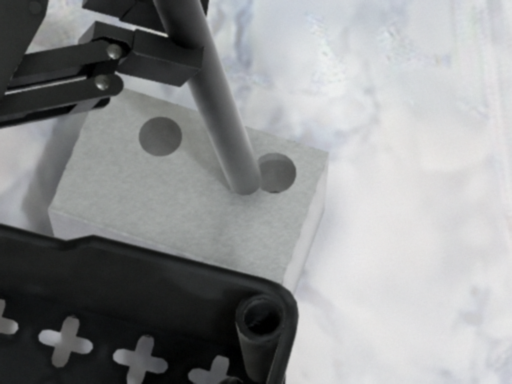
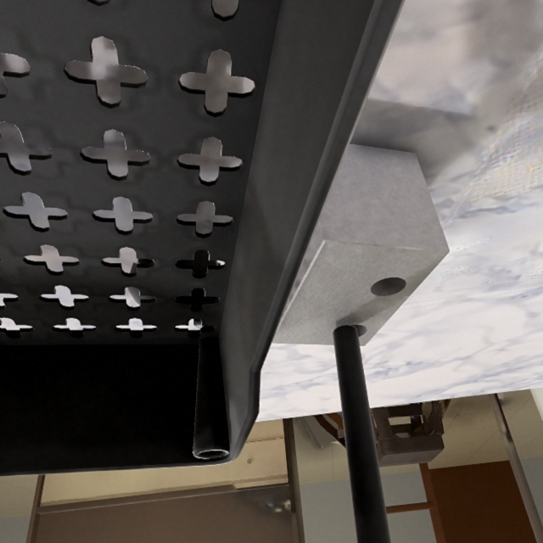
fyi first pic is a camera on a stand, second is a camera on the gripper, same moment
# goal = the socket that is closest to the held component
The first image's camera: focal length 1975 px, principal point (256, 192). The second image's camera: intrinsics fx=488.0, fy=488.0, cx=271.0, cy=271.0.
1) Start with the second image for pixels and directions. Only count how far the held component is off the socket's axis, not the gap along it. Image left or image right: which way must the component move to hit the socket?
Image right

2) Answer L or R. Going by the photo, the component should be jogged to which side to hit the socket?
R

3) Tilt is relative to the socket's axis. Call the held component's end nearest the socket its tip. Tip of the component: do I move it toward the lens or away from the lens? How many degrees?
Toward the lens, 7°

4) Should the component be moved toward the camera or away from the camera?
away from the camera

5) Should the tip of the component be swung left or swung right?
It should be swung left.

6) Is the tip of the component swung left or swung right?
It's swung right.

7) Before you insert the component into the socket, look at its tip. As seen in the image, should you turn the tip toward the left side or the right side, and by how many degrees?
The left side, 2 degrees
